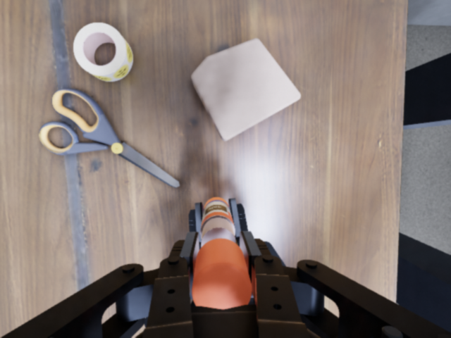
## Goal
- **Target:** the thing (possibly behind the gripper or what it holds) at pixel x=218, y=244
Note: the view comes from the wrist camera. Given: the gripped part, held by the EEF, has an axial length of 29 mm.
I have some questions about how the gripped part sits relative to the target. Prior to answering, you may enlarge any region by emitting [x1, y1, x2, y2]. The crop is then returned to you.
[170, 210, 270, 310]
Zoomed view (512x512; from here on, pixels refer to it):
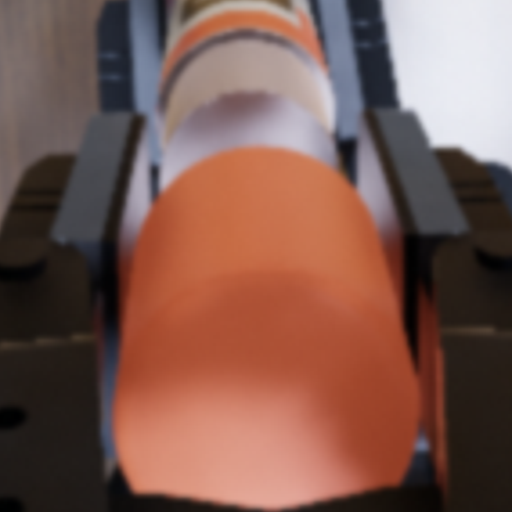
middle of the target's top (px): x=249, y=178
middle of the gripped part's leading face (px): x=258, y=266
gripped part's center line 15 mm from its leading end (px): x=262, y=338
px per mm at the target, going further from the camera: 7.4
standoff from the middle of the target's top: 28.5 mm
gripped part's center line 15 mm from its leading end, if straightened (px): x=262, y=338
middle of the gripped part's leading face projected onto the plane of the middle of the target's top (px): x=251, y=165
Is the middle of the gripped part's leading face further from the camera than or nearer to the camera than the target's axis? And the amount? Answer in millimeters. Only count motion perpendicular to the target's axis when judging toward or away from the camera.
1.7 mm nearer
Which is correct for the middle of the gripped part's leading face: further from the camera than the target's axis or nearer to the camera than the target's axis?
nearer
